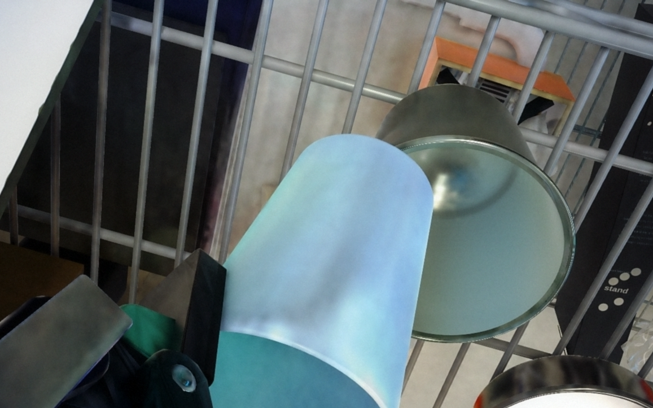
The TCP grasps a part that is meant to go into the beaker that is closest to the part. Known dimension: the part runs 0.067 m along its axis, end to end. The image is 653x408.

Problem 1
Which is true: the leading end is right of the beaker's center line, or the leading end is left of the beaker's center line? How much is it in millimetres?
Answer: 25.4 mm left
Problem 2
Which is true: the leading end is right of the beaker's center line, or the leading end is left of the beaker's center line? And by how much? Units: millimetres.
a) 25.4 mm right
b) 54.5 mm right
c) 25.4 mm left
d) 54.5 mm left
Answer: c
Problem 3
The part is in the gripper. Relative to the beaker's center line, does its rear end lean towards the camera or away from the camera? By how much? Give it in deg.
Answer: 16 degrees away
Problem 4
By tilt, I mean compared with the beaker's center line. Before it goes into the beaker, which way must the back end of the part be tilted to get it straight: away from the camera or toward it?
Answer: The back end must be tilted 16° toward the camera.
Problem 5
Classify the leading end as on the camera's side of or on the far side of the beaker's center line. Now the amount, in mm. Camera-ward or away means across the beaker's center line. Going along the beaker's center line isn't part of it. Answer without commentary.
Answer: 25.1 mm to the camera's side
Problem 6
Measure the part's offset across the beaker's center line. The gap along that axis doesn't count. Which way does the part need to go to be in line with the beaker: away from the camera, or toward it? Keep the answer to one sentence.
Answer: It needs to go away from the camera.
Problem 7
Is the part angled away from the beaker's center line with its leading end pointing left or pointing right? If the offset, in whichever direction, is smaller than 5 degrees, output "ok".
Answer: right
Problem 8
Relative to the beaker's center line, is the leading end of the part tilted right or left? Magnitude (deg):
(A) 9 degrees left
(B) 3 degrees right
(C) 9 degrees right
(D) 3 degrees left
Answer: C
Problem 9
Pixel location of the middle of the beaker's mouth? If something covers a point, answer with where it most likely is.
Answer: (446, 250)
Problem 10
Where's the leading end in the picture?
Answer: (364, 187)
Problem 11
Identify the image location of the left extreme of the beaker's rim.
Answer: (329, 239)
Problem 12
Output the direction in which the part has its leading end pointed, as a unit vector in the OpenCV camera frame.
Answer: [0.30, -0.72, 0.63]
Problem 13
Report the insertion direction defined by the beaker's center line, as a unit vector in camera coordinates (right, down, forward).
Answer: [0.14, -0.53, 0.84]
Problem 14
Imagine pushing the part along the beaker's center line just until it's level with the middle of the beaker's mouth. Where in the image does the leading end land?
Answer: (367, 170)
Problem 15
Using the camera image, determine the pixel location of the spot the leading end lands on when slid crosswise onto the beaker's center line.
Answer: (446, 271)
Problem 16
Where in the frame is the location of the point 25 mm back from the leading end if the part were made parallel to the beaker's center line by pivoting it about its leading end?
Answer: (353, 237)
